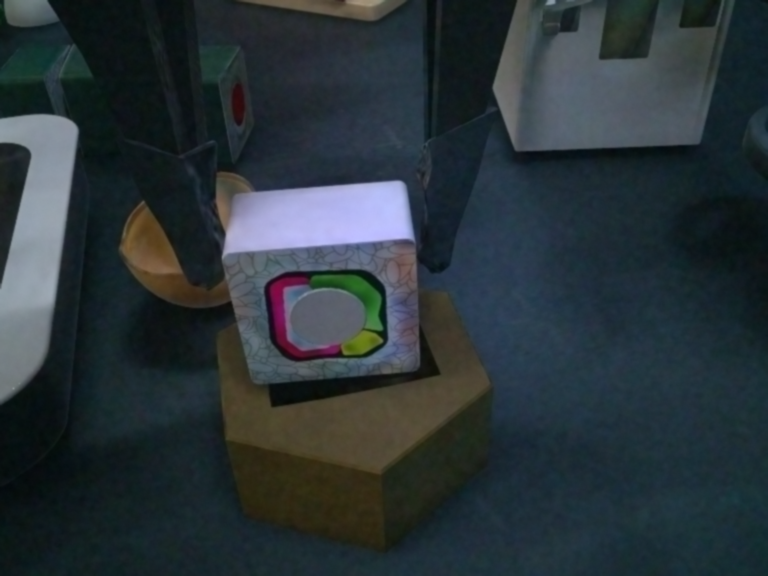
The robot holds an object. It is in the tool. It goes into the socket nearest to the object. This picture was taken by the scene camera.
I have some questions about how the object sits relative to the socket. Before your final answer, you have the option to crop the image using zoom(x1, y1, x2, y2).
zoom(190, 90, 560, 460)
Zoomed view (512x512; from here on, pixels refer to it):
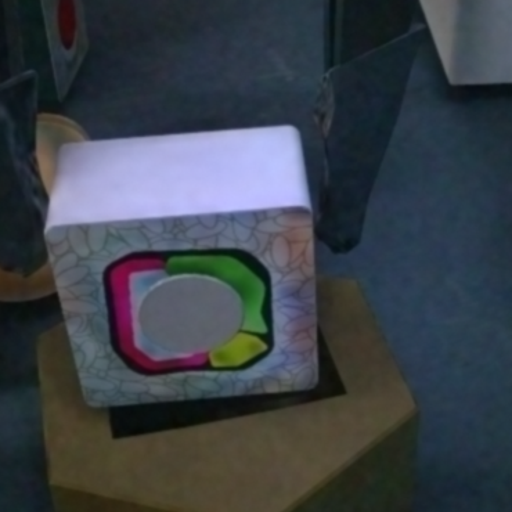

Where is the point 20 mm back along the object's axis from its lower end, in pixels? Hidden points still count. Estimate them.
[189, 260]

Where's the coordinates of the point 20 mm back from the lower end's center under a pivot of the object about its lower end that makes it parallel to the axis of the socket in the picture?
[192, 257]

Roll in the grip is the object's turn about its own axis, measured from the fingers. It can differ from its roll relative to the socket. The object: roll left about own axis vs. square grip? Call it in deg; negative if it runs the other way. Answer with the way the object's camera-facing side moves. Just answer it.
-1

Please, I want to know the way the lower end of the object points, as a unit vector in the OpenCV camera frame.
[0.06, 0.76, 0.65]

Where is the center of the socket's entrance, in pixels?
[218, 369]

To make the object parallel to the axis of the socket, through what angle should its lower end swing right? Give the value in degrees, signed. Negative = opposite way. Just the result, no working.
-1

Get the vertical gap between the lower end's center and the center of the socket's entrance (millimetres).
4.3

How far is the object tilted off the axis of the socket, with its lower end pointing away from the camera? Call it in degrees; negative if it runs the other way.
2

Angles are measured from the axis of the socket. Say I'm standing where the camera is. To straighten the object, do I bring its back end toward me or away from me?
Away

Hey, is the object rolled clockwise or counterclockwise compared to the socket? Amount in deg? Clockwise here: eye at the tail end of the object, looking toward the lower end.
10° clockwise

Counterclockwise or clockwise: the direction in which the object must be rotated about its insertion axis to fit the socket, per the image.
counterclockwise

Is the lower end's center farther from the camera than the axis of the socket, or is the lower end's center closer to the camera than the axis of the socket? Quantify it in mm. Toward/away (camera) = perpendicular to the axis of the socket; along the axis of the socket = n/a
0.0 mm

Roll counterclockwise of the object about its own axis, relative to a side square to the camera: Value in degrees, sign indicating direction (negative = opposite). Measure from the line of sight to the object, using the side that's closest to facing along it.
-5

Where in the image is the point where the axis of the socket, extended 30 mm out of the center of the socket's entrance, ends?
[205, 225]

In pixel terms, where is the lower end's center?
[201, 352]
